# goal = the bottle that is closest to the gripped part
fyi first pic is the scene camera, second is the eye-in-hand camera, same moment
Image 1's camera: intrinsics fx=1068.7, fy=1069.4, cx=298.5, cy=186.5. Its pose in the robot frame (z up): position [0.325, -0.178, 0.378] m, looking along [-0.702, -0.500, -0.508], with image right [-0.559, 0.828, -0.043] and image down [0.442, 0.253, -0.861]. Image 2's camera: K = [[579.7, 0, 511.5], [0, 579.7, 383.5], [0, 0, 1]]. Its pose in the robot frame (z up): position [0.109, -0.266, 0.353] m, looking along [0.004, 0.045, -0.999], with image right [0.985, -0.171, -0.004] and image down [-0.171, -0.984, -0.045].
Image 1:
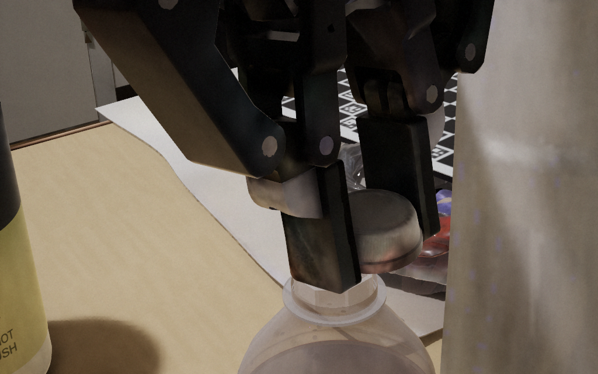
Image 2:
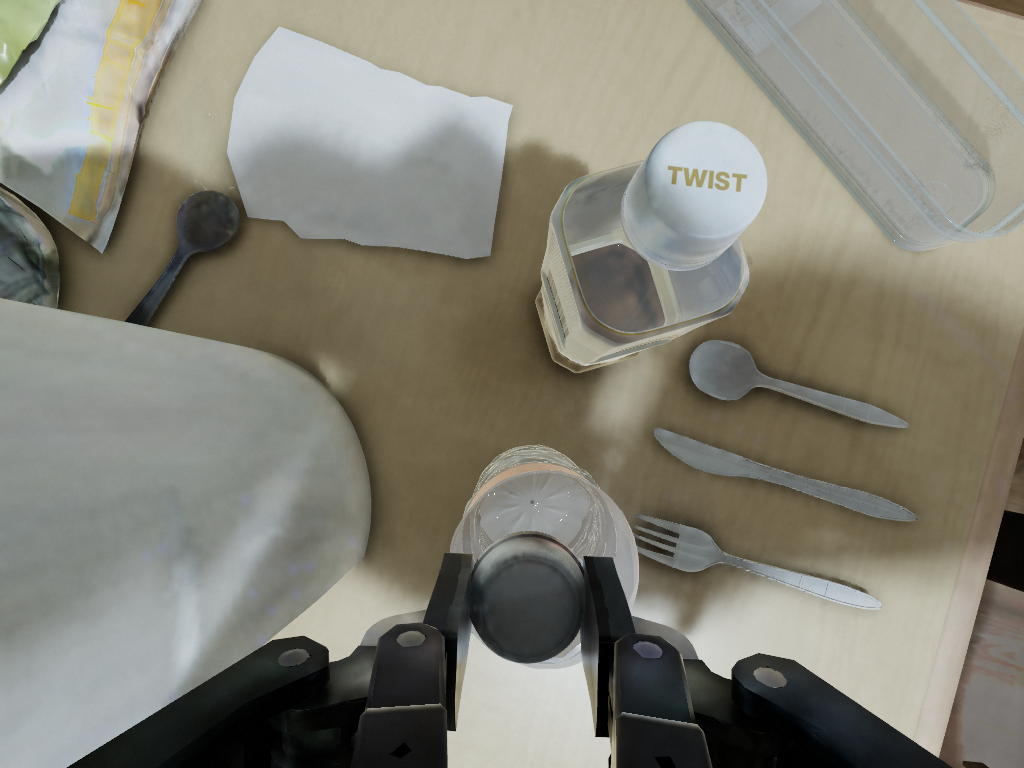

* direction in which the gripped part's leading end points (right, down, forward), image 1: [0.06, 0.87, 0.50]
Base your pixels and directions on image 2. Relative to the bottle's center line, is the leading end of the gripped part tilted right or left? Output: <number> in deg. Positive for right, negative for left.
0
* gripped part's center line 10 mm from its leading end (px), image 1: (370, 214)
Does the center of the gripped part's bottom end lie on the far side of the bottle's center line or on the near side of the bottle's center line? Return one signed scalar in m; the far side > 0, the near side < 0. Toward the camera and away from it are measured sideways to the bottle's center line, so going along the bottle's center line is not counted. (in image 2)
-0.0100
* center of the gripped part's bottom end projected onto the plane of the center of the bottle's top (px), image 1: (371, 269)
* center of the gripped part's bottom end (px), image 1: (371, 244)
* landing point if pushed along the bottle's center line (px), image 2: (526, 581)
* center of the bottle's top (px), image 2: (549, 617)
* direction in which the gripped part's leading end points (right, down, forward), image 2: [0.00, 0.02, 1.00]
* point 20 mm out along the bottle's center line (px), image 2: (555, 648)
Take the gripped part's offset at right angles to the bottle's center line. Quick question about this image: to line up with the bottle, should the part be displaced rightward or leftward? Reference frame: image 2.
It should be displaced rightward.
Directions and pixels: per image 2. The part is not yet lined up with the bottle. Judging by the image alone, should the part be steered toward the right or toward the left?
Toward the right
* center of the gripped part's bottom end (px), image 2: (527, 591)
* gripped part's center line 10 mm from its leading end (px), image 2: (528, 606)
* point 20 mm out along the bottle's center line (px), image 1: (331, 208)
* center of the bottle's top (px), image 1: (333, 266)
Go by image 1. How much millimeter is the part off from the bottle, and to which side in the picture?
11.0 mm to the right
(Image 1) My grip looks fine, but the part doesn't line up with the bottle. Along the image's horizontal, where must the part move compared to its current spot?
To the left of it.
